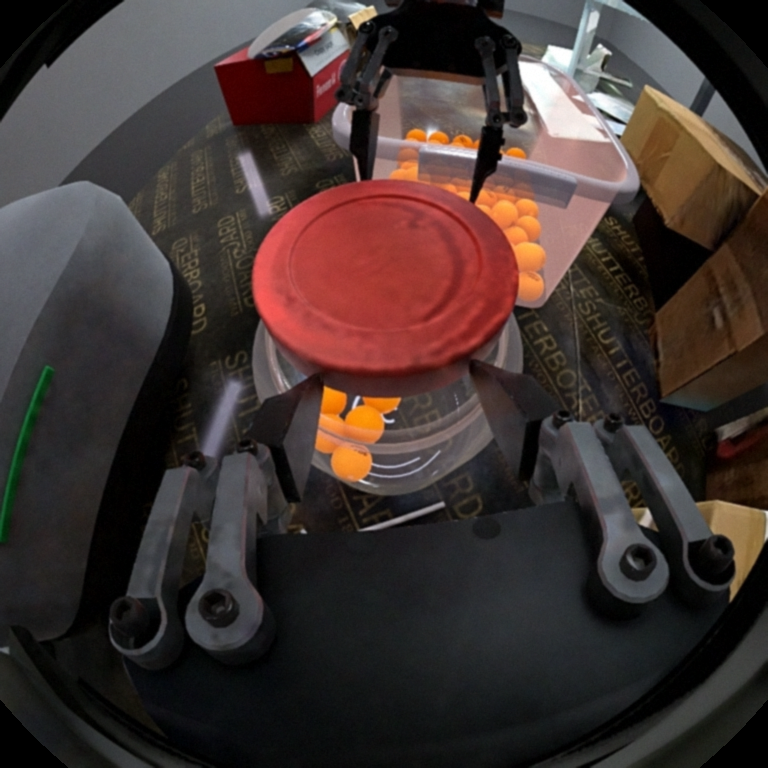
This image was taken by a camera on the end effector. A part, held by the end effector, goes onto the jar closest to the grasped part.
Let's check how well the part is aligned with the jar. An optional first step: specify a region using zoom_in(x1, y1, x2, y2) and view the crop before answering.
zoom_in(130, 120, 520, 510)
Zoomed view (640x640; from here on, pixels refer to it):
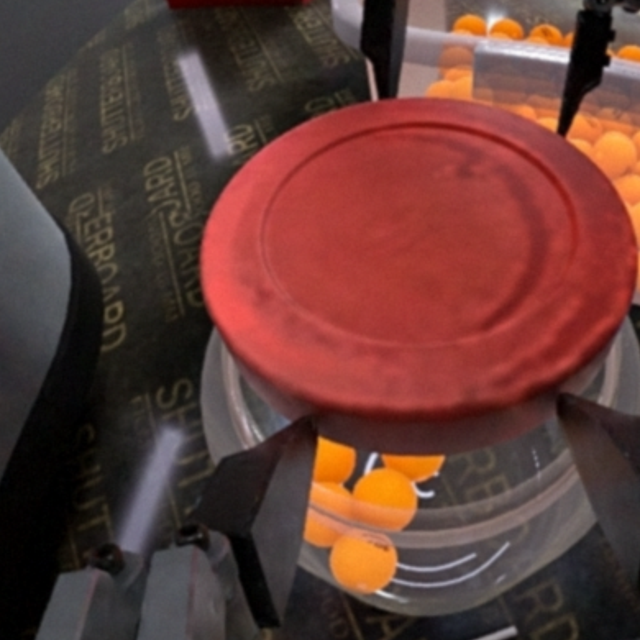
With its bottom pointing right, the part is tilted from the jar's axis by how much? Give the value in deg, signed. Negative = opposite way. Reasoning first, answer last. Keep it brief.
Bottom at (419, 264)
20 mm back along its center line: (418, 219)
If it were straight, that would be at (417, 221)
The difference has a component of 0.4 px right
At about 3.53 px/mm, that's 0.4 / 3.53 = 0.1 mm
Its tail end leans asin(0.1 / 20) = 0° that way
So: 0
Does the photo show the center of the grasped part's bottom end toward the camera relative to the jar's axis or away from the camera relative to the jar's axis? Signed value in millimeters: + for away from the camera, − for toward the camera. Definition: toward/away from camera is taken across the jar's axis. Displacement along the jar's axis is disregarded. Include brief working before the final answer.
Bottom at (419, 264), jar at (420, 316)
Gap along the axis ≈ 17.9 mm
Pushed straight on, it lands at (420, 296)
Its miss has a component of 20.8 px away from the camera
Scale that way ≈ 2.46 px/mm
Offset = 20.8 / 2.46 = 8.5 mm
So: +8.5
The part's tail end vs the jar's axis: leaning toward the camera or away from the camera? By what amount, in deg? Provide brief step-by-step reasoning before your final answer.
Bottom at (419, 264)
20 mm back along its center line: (418, 219)
If it were straight, that would be at (417, 221)
The difference has a component of 2.5 px away from the camera
At about 2.54 px/mm, that's 2.5 / 2.54 = 1.0 mm
Its tail end leans asin(1.0 / 20) = 3° that way, so its bottom points toward the camera
So: 3° away
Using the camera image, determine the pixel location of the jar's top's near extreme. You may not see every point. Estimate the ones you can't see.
(427, 523)
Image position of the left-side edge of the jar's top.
(221, 328)
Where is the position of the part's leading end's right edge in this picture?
(616, 264)
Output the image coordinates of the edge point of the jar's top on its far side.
(415, 175)
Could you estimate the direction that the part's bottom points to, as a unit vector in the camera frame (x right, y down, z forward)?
[0.02, 0.40, 0.92]
